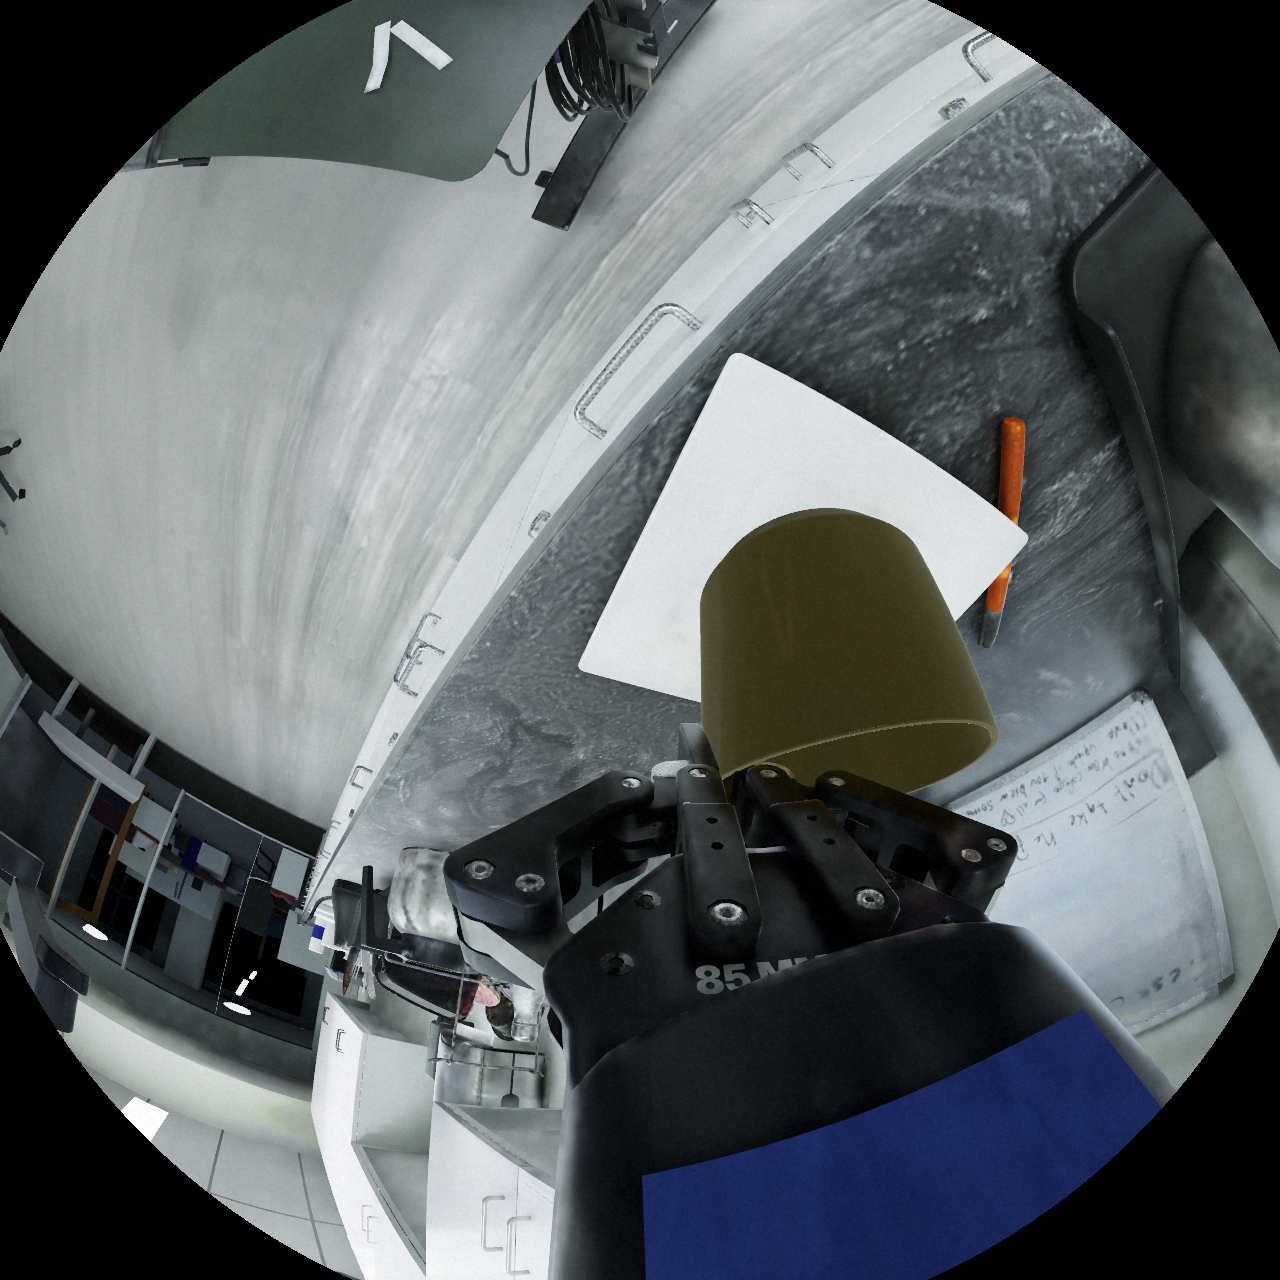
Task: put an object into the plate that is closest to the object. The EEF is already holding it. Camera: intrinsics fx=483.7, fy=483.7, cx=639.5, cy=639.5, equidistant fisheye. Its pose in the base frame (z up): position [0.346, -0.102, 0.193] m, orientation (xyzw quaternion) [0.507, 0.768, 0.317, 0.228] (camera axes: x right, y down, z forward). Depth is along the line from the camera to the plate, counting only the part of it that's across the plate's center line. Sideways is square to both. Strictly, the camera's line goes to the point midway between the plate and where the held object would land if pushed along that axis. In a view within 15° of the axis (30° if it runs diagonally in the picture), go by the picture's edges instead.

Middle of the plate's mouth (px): (814, 599)
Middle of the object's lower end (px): (807, 573)
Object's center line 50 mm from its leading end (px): (832, 674)
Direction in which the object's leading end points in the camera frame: [-0.01, -0.84, 0.53]
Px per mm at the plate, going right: 2.0
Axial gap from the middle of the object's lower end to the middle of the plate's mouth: 1.12 cm
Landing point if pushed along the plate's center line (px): (802, 558)
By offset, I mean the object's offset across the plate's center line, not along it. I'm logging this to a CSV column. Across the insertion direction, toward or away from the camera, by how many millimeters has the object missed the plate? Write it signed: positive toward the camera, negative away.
26.8
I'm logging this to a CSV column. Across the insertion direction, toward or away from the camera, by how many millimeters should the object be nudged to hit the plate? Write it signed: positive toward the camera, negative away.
-26.8
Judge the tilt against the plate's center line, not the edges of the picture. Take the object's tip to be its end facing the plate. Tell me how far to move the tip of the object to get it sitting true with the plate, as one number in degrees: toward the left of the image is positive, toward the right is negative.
4°
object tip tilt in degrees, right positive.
4
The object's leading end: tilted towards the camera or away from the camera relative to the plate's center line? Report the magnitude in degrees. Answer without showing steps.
Towards, 11°
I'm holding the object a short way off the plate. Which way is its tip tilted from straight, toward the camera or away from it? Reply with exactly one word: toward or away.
toward
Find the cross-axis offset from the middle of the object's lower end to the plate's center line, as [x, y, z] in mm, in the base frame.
[17.8, 20.1, 0.0]
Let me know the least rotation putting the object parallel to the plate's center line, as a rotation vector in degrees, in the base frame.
[6, -10, 0]
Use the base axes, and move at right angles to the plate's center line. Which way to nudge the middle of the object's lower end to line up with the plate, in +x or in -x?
+x
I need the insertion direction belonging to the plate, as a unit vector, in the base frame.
[0.00, 0.00, -1.00]
